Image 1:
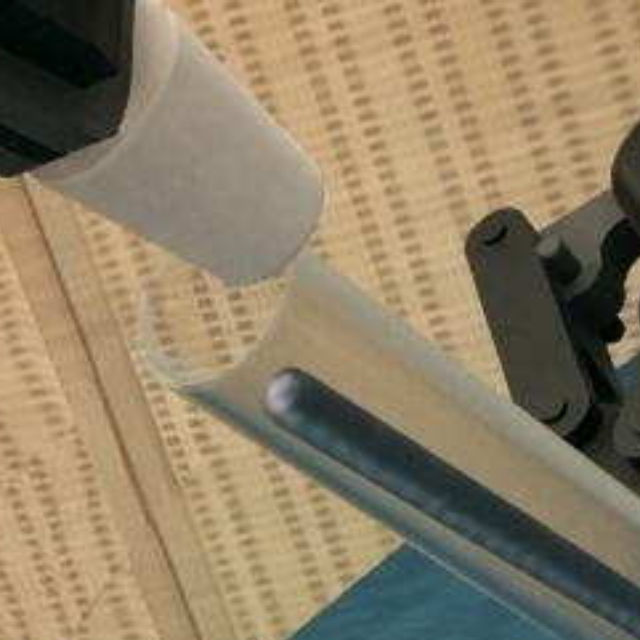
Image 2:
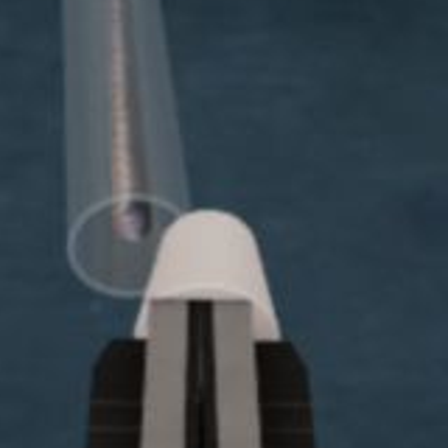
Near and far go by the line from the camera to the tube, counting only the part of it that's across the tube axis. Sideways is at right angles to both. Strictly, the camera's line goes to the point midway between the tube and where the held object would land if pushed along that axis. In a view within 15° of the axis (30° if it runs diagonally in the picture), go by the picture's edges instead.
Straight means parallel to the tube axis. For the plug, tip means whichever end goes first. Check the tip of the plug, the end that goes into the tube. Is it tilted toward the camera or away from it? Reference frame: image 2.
Away from it

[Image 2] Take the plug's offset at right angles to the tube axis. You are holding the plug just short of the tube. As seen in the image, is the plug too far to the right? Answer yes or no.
Yes

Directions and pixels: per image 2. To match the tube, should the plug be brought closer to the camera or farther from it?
Farther

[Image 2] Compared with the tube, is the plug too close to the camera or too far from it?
Too close

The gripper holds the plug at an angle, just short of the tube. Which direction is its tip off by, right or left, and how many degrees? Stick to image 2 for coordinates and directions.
Right, 6 degrees
